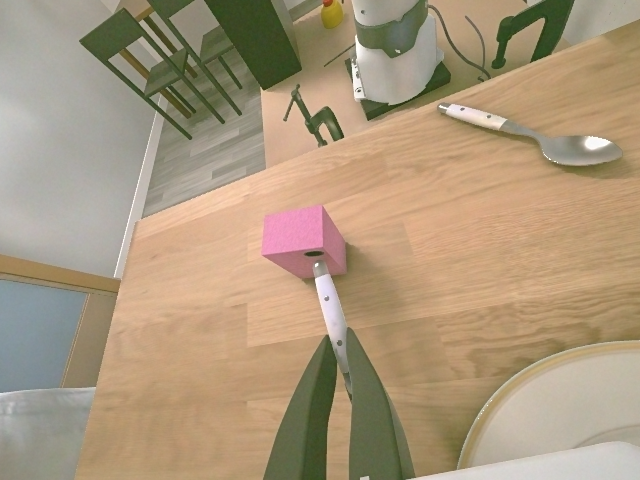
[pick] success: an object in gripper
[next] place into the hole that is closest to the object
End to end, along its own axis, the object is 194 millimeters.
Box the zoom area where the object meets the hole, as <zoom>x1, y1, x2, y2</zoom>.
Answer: <zoom>260, 220, 360, 320</zoom>
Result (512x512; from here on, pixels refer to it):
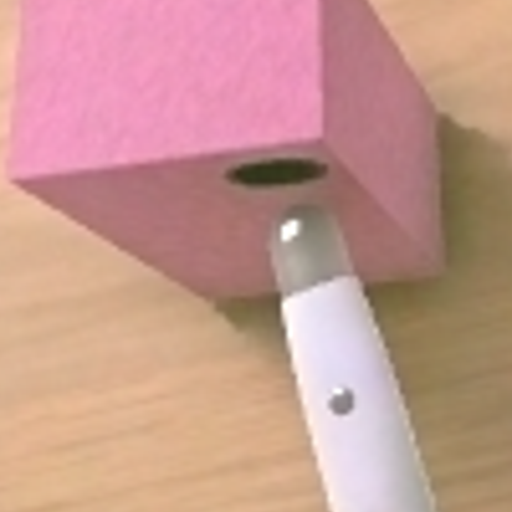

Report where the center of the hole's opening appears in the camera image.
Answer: (276, 173)

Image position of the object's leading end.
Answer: (294, 205)

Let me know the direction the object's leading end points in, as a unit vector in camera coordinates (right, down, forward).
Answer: [-0.27, -0.87, 0.41]

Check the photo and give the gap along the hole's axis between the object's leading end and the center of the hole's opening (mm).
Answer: 5.0 mm

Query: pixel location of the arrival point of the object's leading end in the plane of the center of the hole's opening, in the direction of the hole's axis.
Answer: (294, 177)

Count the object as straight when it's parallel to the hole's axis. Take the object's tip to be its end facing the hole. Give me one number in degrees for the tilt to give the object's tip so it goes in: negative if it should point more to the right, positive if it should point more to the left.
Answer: -15°

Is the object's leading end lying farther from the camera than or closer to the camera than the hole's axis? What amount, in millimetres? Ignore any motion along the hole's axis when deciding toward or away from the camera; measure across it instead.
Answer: Can't tell exactly from this view: probably between 4.0 mm closer and 6.0 mm farther. I'd look again from closer, or from another side.

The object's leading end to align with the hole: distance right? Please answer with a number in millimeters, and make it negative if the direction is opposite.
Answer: -3.0

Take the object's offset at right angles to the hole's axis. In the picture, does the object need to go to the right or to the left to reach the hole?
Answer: It needs to go to the left.
